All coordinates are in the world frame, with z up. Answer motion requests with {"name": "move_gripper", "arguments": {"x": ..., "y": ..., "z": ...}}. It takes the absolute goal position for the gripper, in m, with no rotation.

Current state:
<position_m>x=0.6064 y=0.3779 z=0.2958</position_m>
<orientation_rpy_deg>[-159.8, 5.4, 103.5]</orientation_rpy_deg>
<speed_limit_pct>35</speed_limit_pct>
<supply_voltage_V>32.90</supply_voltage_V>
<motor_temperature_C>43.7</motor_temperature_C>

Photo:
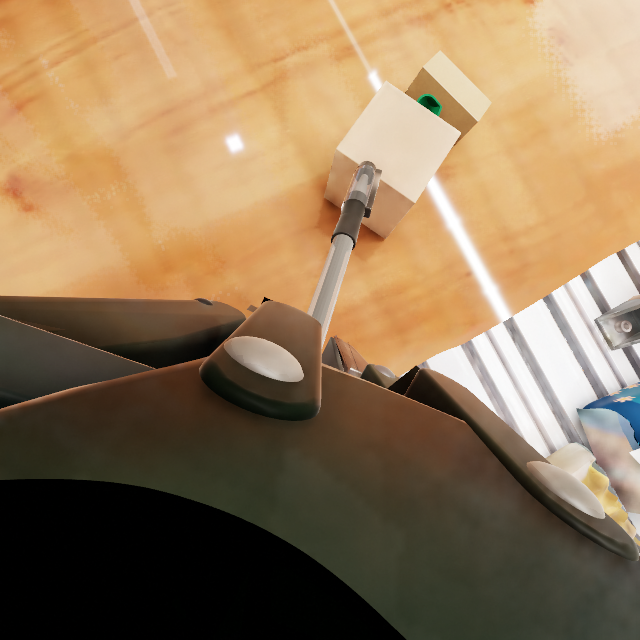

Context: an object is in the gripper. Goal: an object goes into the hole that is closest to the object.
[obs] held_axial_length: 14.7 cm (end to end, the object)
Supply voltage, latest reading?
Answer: 32.90 V
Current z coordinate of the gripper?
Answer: 0.2958 m
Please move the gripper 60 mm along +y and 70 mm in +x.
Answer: {"name": "move_gripper", "arguments": {"x": 0.6764, "y": 0.4379, "z": 0.2958}}
